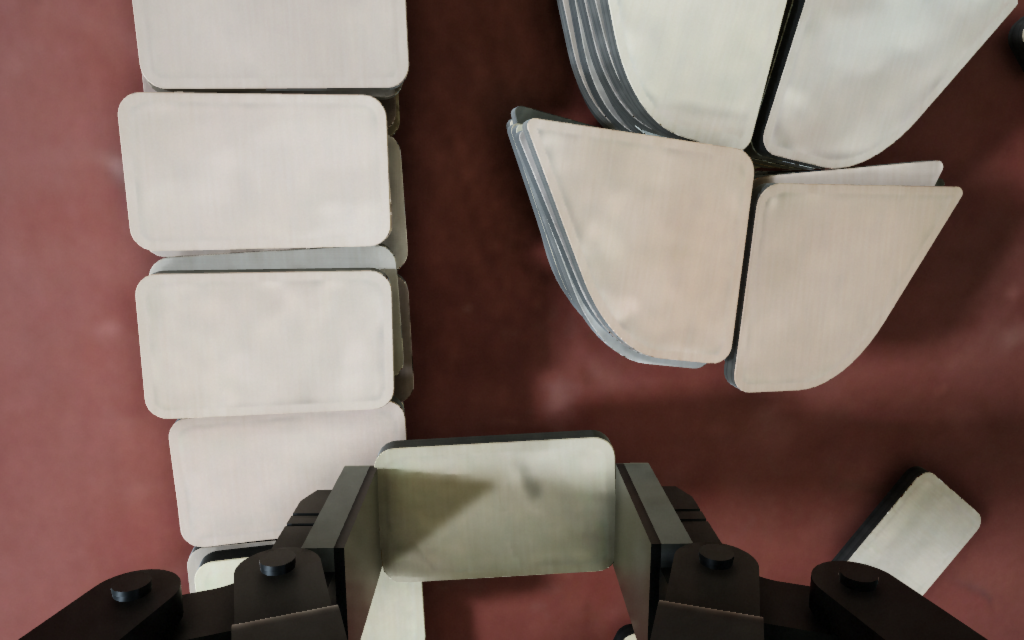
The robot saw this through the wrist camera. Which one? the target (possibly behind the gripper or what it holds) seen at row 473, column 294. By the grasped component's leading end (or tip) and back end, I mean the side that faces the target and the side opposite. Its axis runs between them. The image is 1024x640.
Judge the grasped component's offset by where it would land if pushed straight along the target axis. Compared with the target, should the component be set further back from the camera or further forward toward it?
Further forward
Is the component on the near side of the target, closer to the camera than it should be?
No
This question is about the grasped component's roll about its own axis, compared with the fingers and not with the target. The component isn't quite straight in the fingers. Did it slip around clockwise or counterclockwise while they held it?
It slipped around counterclockwise, 2.7 degrees.
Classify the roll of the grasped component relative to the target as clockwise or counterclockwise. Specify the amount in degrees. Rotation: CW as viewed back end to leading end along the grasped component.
Counterclockwise, 0.5°
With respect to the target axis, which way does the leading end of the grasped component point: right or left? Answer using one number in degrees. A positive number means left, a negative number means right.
-8.7
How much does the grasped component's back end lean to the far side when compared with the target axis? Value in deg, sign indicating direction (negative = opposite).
-1.5
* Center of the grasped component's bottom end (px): (497, 501)
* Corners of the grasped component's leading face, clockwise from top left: (375, 441), (611, 428), (614, 558), (386, 572)
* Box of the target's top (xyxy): [164, 397, 413, 551]
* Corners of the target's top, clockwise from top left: (164, 418), (405, 397), (413, 524), (182, 551)
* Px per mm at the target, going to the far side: 4.5
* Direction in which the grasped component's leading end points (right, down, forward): [-0.03, -0.17, 0.98]
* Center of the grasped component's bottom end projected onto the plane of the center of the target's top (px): (488, 477)
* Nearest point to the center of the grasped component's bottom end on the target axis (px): (288, 498)
